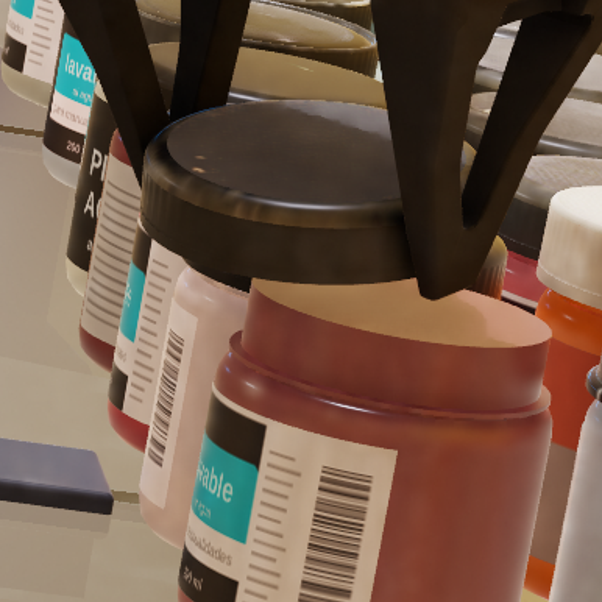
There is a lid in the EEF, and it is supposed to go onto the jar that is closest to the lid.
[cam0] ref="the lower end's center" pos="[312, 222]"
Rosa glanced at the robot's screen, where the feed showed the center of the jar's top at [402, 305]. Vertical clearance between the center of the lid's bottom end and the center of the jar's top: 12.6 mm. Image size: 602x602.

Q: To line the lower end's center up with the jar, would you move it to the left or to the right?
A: Right
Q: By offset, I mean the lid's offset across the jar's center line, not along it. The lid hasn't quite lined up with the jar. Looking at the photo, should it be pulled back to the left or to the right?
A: It should be pulled back to the right.
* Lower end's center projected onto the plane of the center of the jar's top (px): [301, 283]
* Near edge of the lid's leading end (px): [303, 284]
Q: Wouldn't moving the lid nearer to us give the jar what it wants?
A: Yes
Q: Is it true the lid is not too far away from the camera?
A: No
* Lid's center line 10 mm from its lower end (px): [315, 175]
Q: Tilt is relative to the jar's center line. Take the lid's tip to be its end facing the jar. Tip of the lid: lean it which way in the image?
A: Left
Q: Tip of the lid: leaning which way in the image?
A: Right
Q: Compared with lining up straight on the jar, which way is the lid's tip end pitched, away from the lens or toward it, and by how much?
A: Away from the lens, 10°
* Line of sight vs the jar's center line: 78 degrees
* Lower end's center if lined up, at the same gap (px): [413, 245]
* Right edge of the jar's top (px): [553, 333]
